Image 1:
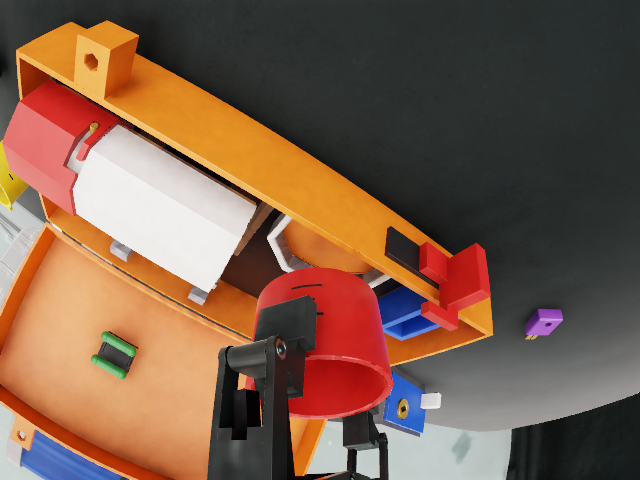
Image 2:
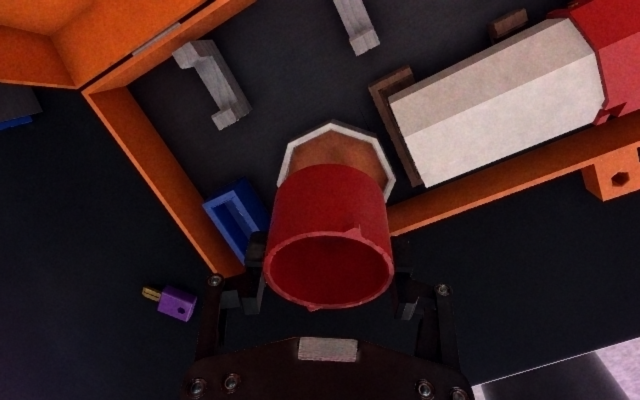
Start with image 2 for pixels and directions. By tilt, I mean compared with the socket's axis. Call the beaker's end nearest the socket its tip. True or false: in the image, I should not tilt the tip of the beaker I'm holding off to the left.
True
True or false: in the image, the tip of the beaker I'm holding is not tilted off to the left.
False
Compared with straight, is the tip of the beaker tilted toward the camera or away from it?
The tip is tilted 17° toward the camera.
